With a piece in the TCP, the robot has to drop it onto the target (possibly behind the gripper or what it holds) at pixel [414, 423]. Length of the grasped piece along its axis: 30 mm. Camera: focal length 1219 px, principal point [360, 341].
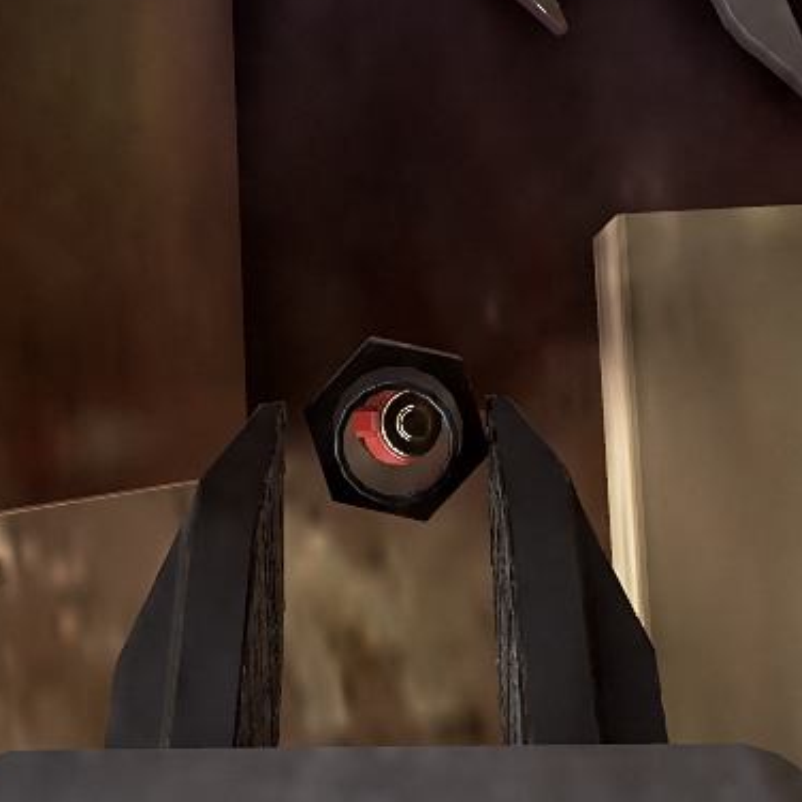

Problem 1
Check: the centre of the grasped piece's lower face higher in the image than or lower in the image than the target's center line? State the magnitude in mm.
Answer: Higher, 1 mm
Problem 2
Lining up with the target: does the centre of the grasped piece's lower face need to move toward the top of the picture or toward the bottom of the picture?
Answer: Down
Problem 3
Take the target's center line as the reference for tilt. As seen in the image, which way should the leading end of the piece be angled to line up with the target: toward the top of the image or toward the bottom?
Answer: bottom
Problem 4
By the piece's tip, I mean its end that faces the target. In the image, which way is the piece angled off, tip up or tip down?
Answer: Tip up
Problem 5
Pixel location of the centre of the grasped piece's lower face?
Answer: [397, 419]
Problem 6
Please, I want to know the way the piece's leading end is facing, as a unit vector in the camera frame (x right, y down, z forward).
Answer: [0.04, -0.03, 1.00]
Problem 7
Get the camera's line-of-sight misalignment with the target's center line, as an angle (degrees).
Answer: 0°
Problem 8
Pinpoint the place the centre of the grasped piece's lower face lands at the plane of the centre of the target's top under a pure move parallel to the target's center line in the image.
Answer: [399, 419]
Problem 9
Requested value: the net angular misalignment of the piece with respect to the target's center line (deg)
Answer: 5°
